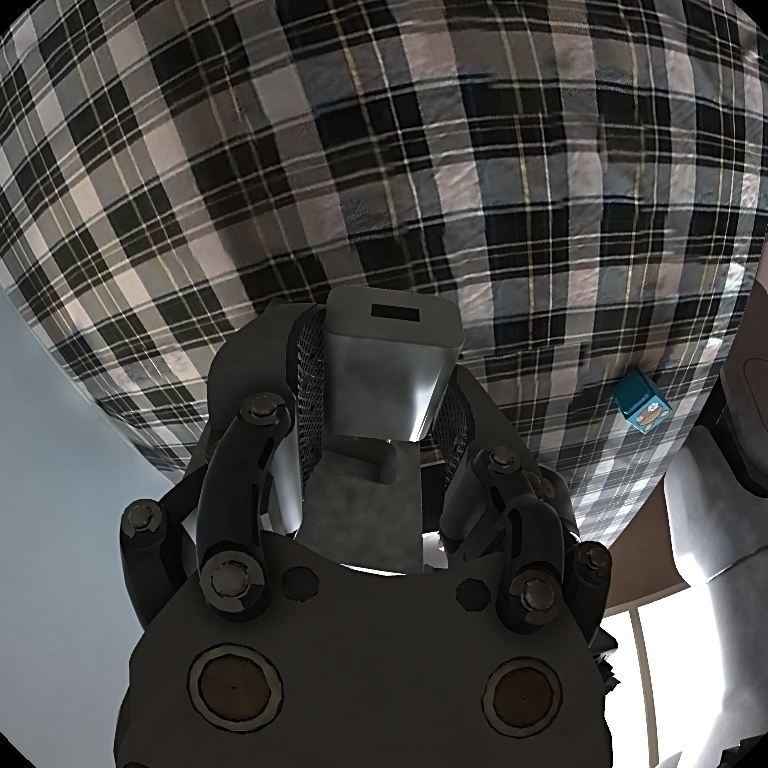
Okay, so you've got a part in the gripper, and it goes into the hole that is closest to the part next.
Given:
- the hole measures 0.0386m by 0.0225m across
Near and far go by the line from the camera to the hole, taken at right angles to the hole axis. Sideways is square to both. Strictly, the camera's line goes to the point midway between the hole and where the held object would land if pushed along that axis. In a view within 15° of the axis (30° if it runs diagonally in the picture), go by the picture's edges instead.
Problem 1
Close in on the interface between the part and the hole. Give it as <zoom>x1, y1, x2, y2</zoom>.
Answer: <zoom>240, 240, 550, 550</zoom>
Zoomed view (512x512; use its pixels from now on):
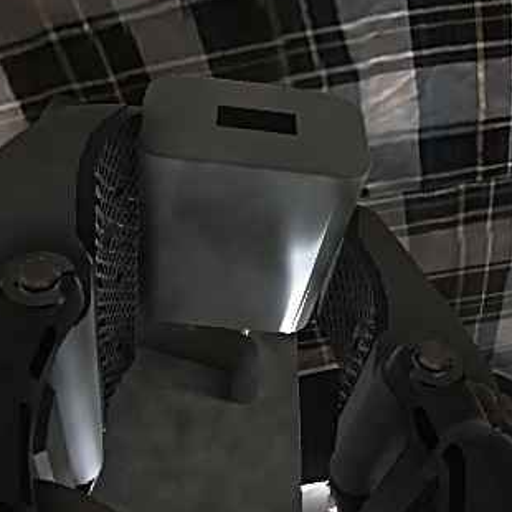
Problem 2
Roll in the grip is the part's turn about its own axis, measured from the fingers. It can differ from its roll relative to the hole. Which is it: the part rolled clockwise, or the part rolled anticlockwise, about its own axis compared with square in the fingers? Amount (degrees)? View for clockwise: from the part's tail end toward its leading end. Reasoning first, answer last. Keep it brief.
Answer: Across its leading end, its midline runs from [189, 321] to [246, 326]
Square in the fingers, that would run from [189, 320] to [246, 327]
So it's rolled about 1° anticlockwise
Final answer: anticlockwise, 1°
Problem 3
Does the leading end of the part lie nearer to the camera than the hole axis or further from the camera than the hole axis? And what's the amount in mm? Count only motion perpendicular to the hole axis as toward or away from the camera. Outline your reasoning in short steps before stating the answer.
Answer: Leading end at [218, 323], hole at [187, 351]
Gap along the axis ≈ 8.8 mm
Pushed straight in, it lands at [205, 343]
Its miss has a component of 16.7 px further from the camera
Scale that way ≈ 3.06 px/mm
Offset = 16.7 / 3.06 = 5.5 mm
Final answer: further, 5.5 mm
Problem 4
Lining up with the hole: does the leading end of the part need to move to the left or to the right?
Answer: left
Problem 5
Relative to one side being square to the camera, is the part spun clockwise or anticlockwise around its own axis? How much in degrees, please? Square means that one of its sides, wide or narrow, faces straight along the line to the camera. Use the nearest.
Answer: anticlockwise, 6°
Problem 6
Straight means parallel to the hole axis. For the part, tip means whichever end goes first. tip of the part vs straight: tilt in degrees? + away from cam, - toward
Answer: +14°
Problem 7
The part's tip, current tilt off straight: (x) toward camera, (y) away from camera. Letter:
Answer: y
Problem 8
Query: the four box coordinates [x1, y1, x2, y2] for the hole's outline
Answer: [103, 295, 259, 408]
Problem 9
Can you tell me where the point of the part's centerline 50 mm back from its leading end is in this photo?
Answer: [245, 179]
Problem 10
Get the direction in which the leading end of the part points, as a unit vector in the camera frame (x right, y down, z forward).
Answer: [-0.12, 0.62, 0.77]
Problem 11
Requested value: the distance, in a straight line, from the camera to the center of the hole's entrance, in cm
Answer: 14.7 cm
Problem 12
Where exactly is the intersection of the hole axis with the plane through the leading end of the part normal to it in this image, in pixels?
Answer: [199, 332]
